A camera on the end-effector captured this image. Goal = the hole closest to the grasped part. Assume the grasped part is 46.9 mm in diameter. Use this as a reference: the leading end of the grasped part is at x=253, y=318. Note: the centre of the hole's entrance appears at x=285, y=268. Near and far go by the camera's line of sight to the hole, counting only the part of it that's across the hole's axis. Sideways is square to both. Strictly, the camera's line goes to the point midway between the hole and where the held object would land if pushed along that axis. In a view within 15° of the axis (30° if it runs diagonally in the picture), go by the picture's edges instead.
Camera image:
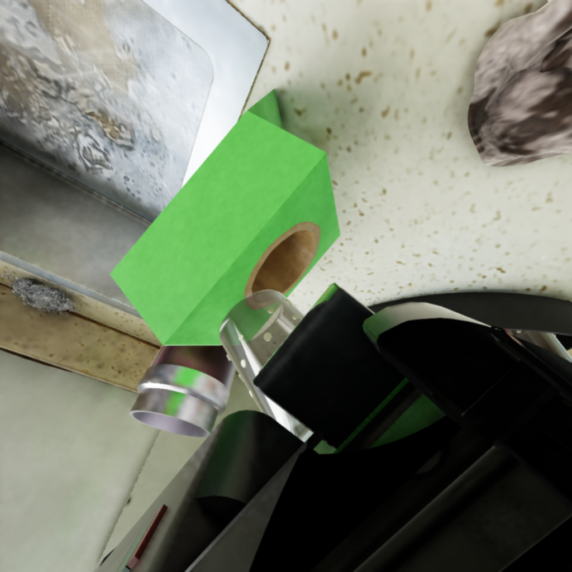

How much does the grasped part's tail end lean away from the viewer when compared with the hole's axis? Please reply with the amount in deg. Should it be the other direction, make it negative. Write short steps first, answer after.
If it were straight, the grasped part would be seen about 68° from end-on
It's seen about 58° from end-on
Its tail end leans 68 - 58 = 10° toward the viewer, so its leading end points away from the viewer
Answer: -10
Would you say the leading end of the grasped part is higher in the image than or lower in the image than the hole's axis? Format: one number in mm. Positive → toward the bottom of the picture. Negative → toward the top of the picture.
33.2
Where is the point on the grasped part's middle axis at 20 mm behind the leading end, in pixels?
x=273, y=344
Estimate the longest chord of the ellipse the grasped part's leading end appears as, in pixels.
77 px
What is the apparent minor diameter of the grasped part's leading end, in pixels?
40 px
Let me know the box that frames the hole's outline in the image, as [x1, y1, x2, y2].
[252, 229, 315, 302]
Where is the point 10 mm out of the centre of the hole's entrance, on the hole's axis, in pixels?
x=298, y=279
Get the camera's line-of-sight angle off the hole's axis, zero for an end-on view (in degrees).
66°
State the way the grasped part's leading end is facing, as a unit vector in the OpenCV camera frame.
[-0.60, -0.59, 0.53]
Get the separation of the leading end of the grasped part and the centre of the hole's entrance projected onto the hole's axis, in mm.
4.3 mm
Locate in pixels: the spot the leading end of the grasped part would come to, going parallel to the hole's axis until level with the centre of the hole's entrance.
x=248, y=313
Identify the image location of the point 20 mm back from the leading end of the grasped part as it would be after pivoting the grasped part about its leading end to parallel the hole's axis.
x=277, y=343
